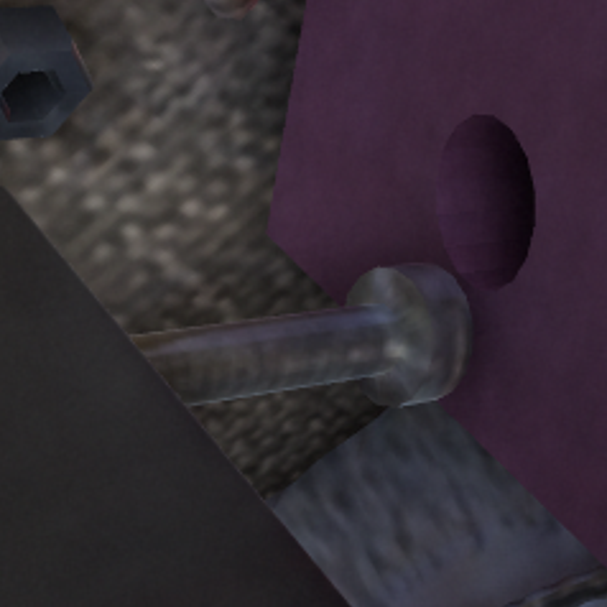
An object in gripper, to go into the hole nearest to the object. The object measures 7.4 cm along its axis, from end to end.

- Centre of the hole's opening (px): (484, 203)
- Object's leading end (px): (440, 329)
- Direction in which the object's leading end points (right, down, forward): [0.71, -0.08, 0.70]
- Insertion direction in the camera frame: [0.80, -0.09, 0.59]
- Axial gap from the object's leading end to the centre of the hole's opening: 0.6 mm
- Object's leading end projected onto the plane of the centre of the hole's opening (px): (449, 328)
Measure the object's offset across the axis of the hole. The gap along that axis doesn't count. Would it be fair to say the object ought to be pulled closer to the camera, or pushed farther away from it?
pulled
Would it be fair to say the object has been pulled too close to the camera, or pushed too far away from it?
pushed
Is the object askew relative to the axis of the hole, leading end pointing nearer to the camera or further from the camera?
Further
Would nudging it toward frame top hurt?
No
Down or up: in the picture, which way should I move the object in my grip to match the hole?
up
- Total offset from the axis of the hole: 7.6 mm
